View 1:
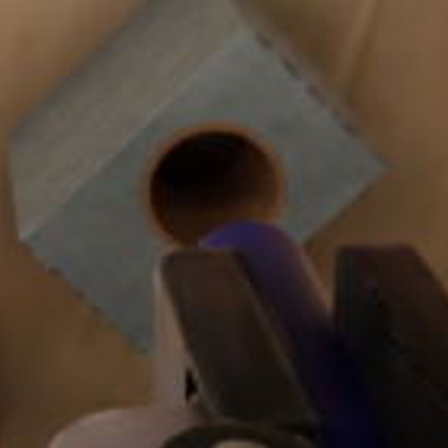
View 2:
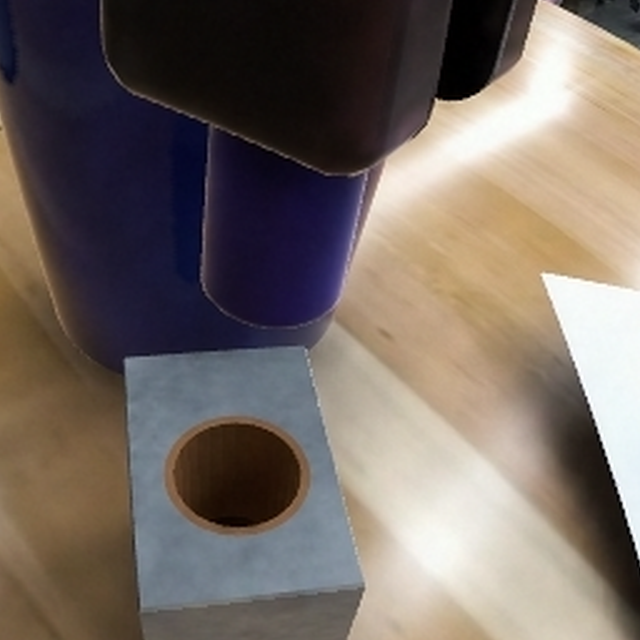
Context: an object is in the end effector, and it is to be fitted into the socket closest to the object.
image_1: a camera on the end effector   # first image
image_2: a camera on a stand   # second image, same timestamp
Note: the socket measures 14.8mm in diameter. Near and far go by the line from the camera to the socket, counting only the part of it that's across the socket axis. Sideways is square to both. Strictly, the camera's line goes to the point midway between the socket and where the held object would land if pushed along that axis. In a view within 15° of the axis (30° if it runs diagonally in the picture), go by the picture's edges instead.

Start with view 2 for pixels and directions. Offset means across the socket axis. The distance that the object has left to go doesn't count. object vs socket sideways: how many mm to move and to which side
2.0 mm, left
